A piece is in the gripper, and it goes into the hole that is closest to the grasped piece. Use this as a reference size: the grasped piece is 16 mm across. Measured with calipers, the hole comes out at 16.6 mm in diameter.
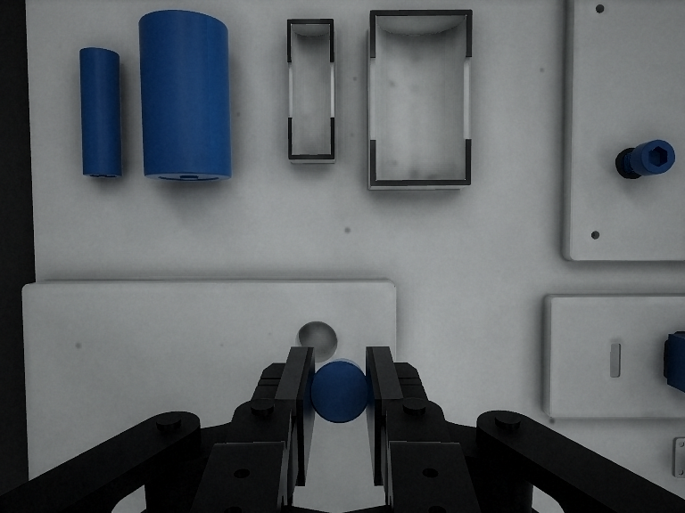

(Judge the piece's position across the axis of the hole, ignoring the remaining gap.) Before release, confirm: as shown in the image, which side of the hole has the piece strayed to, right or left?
Right

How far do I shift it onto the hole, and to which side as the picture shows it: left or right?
10.6 mm to the left

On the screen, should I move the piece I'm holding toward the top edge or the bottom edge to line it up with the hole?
top

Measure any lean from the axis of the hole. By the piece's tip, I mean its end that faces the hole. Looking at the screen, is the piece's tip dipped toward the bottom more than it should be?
Yes

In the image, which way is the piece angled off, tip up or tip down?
Tip down

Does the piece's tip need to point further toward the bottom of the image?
No
